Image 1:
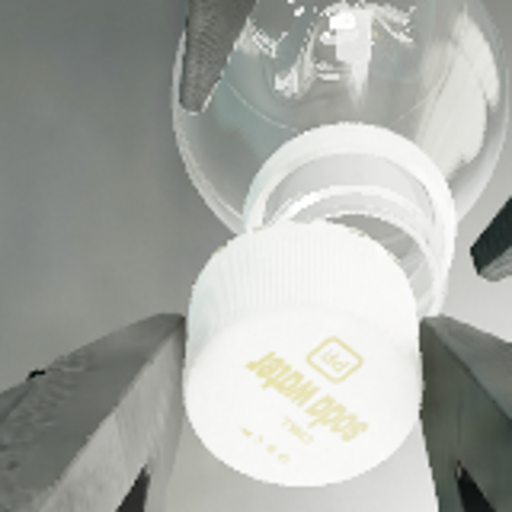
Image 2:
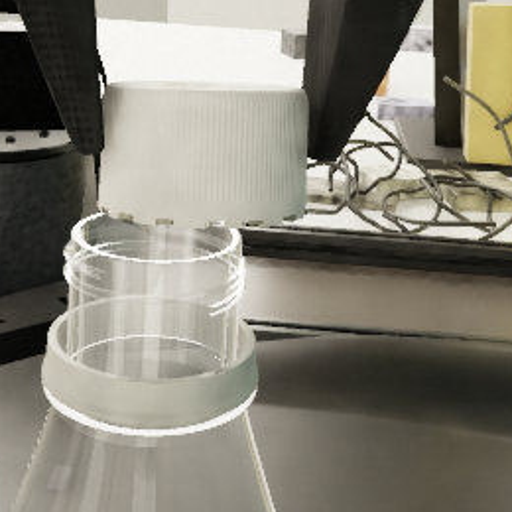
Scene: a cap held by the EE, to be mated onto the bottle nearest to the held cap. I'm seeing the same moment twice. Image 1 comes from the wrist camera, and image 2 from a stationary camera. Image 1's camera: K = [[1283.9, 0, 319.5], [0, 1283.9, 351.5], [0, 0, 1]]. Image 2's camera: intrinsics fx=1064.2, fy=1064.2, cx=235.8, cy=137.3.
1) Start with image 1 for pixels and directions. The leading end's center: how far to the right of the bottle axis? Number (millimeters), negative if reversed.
-6.8

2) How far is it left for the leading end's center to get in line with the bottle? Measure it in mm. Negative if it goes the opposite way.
-6.8

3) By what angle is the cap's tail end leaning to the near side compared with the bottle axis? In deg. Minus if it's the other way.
-9

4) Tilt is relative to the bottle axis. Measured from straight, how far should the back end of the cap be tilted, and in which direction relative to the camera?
9°, toward the camera

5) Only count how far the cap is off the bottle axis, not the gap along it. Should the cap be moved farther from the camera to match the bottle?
No

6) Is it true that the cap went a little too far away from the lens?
Yes

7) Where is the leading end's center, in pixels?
(302, 316)

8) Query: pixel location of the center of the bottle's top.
(352, 289)

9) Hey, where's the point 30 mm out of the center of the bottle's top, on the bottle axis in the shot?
(360, 400)

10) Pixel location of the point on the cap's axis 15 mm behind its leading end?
(302, 385)

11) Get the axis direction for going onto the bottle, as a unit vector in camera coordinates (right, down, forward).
[-0.01, -0.47, 0.88]

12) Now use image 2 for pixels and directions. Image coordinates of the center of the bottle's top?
(157, 233)

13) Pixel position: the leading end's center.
(202, 210)

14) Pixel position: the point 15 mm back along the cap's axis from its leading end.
(205, 108)

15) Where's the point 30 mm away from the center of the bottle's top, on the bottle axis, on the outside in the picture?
(166, 25)

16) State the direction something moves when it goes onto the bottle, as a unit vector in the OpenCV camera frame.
[-0.06, 0.97, 0.24]

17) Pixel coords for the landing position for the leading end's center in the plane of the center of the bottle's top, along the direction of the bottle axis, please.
(201, 227)

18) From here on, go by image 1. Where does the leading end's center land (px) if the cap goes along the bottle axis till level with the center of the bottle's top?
(302, 307)

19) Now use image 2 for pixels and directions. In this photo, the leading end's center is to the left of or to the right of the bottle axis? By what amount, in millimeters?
Right, 6.4 mm

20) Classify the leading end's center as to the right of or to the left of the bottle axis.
Right
